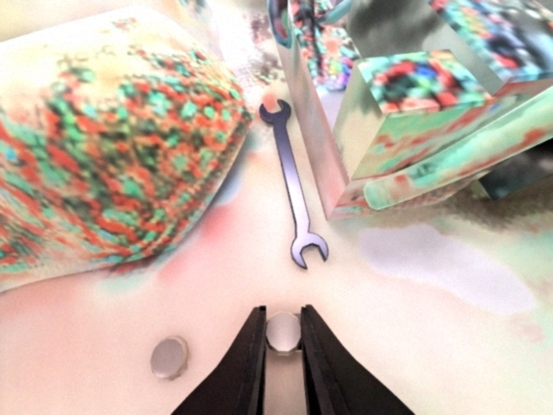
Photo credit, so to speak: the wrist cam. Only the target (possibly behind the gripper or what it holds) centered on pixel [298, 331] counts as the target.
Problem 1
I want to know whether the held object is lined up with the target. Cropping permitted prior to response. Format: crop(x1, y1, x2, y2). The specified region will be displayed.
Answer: crop(230, 280, 340, 390)
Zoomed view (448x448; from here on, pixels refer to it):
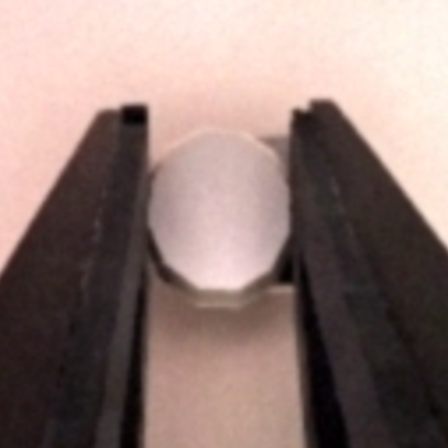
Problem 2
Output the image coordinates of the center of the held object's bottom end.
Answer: (219, 220)
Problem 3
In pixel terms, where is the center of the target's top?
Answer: (280, 207)
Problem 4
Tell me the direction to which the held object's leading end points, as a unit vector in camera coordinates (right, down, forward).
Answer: [0.01, 0.73, 0.68]
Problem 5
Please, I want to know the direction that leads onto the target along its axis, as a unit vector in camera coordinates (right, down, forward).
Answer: [0.01, 0.42, 0.91]
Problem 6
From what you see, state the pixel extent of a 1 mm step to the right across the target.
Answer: 9.0
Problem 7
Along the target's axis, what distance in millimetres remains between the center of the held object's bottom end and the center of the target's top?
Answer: Unclear when looking along the axis: about 3 to 15 mm. A look from the side would settle it.
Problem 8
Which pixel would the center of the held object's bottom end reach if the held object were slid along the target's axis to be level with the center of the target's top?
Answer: (217, 214)
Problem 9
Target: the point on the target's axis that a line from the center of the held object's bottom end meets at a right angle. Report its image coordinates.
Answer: (284, 213)
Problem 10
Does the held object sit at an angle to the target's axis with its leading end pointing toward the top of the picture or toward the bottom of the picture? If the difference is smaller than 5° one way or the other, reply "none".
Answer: down
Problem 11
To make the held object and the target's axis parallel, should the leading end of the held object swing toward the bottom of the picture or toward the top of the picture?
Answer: up
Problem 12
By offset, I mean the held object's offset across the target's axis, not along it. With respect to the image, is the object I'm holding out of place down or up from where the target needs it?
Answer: down
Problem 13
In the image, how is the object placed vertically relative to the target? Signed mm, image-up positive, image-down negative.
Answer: -0.6 mm
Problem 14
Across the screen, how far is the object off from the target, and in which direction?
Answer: 6.9 mm to the left
